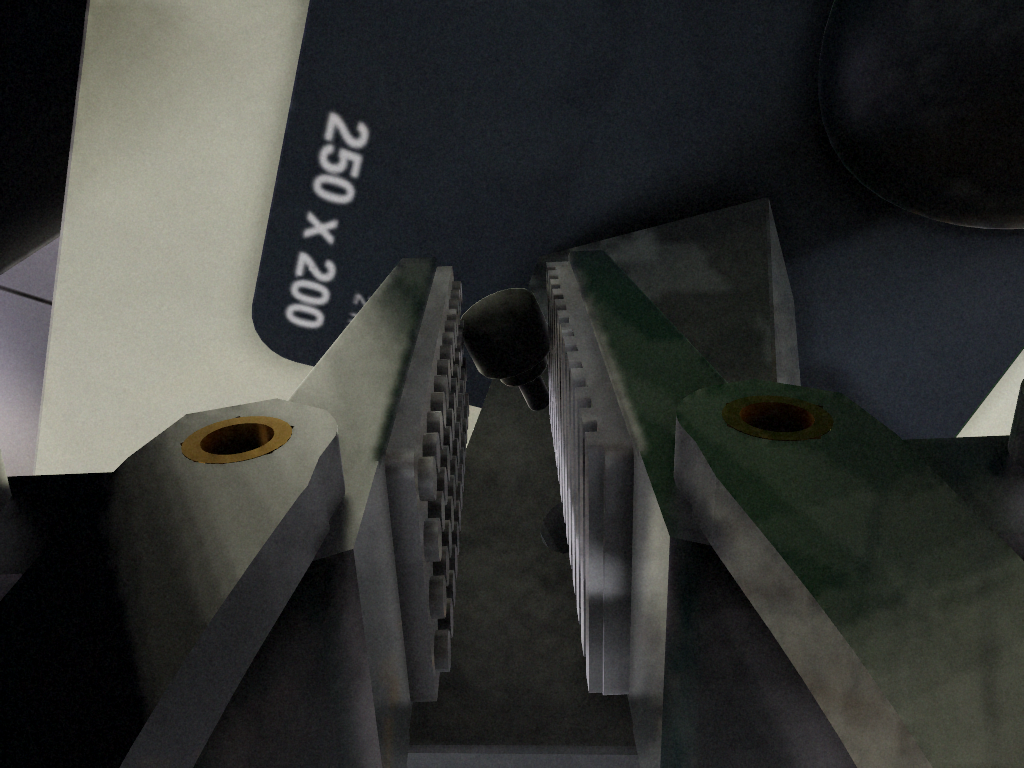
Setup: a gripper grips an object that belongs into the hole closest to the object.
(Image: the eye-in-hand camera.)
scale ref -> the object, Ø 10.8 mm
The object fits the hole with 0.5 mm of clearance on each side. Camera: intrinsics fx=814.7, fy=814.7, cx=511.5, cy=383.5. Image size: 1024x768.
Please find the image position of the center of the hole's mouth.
(577, 522)
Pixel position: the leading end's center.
(541, 404)
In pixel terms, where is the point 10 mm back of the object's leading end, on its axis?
(513, 347)
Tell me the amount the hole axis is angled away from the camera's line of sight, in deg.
48
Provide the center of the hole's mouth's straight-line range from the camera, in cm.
12.3 cm
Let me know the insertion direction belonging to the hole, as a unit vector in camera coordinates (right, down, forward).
[0.38, 0.76, 0.52]
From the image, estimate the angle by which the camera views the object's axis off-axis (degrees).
56
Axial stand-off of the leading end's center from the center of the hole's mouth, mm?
20 mm
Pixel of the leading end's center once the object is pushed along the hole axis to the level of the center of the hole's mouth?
(588, 502)
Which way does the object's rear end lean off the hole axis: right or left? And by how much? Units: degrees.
0°
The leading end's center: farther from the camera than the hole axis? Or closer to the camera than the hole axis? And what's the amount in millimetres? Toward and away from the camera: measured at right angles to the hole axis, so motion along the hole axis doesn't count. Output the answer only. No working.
3 mm farther
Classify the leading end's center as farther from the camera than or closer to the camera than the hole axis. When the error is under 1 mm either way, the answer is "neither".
farther
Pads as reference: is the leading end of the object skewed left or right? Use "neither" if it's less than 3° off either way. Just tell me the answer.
right
